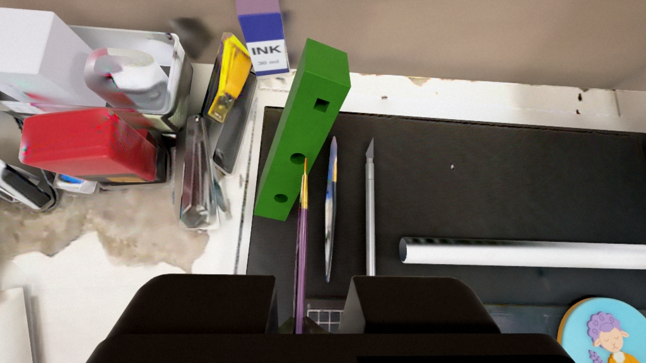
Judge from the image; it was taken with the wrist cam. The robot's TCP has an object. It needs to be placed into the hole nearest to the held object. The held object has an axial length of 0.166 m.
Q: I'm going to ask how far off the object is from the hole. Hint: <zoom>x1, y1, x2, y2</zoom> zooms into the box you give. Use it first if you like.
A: <zoom>270, 100, 370, 200</zoom>
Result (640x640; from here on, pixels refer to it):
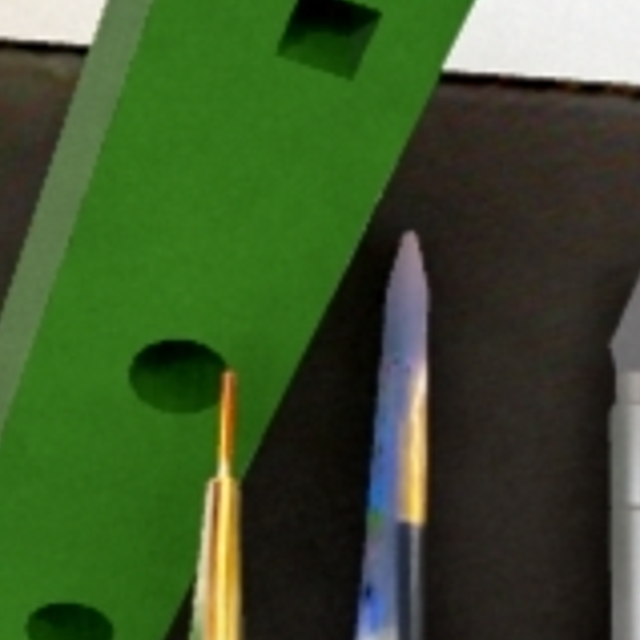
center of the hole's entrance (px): (179, 377)
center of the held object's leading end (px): (229, 374)
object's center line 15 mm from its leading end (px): (223, 500)
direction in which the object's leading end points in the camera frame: [0.01, -0.87, 0.49]
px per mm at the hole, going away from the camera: 7.0
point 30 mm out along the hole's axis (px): (162, 592)
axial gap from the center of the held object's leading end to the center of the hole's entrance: 2.3 mm
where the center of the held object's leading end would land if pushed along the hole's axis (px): (230, 359)
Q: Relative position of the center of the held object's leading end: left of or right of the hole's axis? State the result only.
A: right
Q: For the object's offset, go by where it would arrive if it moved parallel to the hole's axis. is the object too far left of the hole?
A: no
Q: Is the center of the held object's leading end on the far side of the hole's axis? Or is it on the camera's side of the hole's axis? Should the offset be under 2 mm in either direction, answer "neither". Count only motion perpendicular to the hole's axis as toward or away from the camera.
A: camera's side
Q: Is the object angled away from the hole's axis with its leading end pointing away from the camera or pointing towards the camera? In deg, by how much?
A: 14° towards
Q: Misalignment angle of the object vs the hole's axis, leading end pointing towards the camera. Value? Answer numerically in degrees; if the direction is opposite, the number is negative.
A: +14
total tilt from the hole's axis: 14°
